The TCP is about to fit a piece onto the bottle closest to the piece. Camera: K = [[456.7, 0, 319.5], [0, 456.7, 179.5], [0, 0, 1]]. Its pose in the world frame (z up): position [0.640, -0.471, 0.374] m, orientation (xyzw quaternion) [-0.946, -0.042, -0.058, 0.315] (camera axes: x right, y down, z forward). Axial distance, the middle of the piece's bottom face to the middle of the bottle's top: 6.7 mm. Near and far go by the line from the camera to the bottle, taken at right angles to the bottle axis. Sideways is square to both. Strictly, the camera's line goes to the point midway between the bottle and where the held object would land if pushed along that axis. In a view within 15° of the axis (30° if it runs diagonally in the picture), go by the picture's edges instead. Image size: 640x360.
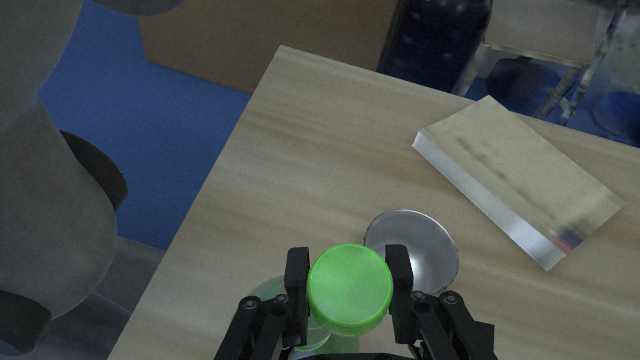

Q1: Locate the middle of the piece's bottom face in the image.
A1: (348, 295)
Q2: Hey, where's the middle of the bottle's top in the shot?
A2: (309, 299)
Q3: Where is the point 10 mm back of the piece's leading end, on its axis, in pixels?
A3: (348, 288)
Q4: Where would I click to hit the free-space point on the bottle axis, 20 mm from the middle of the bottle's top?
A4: (316, 277)
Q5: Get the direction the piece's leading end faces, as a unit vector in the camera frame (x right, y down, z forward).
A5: [0.06, 0.47, 0.88]
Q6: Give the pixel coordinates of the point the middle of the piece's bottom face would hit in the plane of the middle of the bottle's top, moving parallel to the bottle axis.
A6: (345, 301)
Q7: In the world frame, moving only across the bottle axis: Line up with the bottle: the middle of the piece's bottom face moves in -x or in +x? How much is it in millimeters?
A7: 13.9 mm -x
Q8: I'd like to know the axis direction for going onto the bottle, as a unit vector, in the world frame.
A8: [0.00, 0.00, -1.00]
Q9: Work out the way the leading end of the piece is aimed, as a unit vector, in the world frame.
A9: [0.19, 0.16, -0.97]
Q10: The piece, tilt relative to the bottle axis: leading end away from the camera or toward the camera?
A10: away
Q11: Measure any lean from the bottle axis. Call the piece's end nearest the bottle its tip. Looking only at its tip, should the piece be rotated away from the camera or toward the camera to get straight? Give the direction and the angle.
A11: Toward the camera, 12°
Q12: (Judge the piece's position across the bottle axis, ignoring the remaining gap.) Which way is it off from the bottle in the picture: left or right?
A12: Right
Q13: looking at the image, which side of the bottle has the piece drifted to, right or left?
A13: right
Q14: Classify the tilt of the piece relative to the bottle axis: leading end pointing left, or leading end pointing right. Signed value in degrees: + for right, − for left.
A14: 7
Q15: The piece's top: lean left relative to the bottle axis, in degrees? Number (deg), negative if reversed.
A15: 7
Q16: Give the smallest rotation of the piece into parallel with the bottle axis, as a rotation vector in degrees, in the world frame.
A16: [-9, 11, 0]
